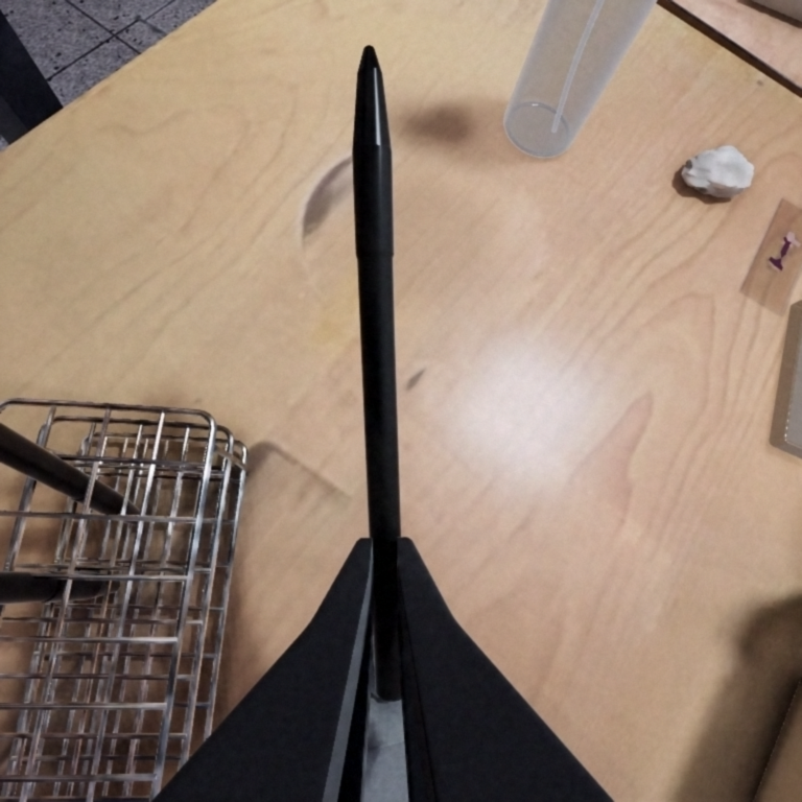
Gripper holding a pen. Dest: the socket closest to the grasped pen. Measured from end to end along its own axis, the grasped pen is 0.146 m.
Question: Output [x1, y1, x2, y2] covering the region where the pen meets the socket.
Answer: [310, 582, 530, 802]
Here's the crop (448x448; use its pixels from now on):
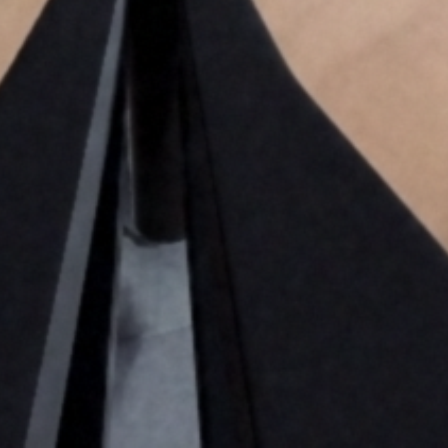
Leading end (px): [163, 220]
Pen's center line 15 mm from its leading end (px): [160, 111]
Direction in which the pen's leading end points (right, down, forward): [0.02, 0.99, 0.16]
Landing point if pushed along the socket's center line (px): [160, 233]
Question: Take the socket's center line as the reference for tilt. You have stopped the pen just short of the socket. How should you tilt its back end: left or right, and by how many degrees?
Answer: Right, 13°
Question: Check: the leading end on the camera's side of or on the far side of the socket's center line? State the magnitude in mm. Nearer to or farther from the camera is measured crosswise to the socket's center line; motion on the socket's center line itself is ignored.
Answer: Camera's side, 4.3 mm
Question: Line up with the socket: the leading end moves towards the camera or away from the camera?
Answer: Away
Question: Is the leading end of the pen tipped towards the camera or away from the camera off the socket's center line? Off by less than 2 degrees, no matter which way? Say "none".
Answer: Towards
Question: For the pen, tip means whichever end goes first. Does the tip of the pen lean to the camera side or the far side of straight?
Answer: It leans to the camera side, by 3°.
